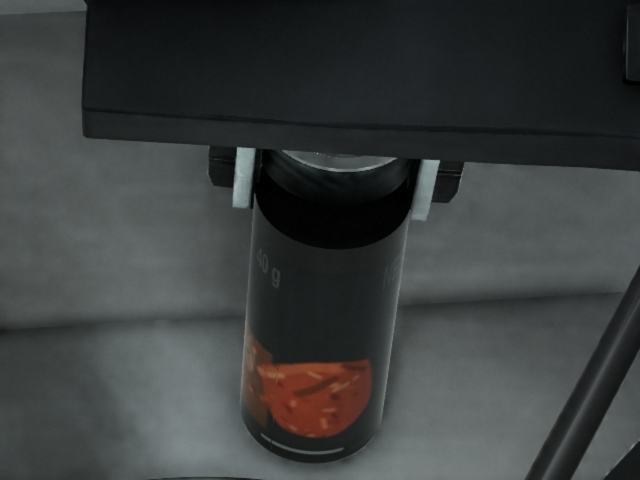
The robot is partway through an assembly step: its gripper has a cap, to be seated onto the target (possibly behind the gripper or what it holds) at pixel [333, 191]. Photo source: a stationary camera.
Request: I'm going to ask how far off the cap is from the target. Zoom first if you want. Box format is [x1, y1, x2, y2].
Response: [230, 10, 500, 280]
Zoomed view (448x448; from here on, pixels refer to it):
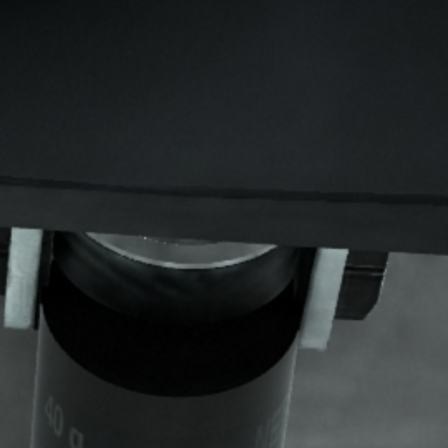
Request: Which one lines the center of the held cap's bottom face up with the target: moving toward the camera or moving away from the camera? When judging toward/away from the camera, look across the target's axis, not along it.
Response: Toward
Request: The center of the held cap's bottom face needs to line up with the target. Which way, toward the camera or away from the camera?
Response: Toward
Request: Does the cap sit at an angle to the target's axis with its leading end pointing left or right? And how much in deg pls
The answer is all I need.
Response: Left, 1°
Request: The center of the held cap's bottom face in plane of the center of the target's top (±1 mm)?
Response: No
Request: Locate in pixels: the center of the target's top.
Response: (171, 301)
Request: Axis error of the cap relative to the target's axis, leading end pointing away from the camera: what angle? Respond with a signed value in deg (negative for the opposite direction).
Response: -1
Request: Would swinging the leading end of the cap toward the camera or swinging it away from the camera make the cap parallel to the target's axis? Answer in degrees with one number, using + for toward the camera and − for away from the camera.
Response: -1
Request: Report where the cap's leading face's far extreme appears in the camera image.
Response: (184, 142)
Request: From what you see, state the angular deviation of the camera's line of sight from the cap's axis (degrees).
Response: 46°
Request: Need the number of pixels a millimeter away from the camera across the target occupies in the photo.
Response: 4.7
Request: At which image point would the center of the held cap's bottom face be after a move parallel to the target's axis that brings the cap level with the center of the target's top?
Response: (173, 247)
